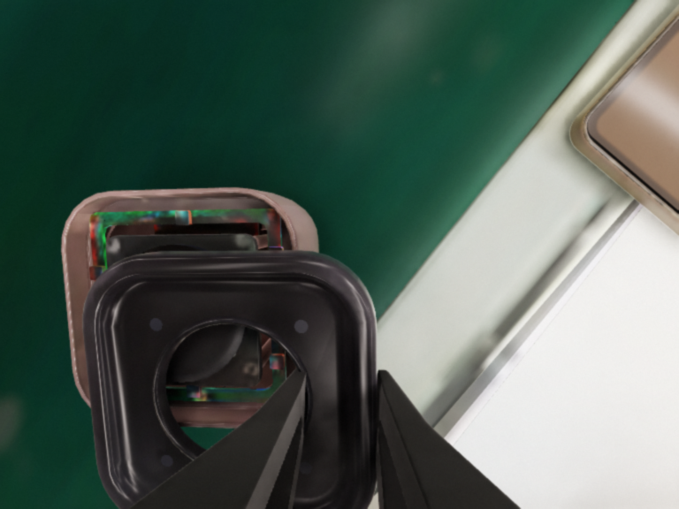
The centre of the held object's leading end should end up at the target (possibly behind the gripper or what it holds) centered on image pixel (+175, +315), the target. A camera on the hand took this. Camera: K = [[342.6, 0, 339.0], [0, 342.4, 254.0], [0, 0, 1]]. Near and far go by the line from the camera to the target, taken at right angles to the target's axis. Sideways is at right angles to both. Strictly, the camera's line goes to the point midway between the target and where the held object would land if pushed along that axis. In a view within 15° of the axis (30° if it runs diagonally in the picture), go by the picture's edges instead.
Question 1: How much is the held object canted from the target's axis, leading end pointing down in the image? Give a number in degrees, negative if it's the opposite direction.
-1
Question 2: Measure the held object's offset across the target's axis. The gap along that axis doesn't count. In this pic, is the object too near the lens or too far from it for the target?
Too near
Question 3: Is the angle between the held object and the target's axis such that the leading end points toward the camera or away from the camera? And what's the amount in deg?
Toward, 1 degree
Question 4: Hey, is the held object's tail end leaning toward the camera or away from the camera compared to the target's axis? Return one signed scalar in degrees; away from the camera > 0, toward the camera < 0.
1
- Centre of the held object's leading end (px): [236, 389]
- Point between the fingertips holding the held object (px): [342, 382]
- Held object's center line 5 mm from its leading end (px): [230, 397]
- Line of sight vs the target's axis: 33 degrees
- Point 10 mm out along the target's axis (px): [156, 324]
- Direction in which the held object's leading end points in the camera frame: [0.09, -0.11, 0.99]
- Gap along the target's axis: 0.4 cm
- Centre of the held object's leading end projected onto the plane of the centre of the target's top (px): [241, 383]
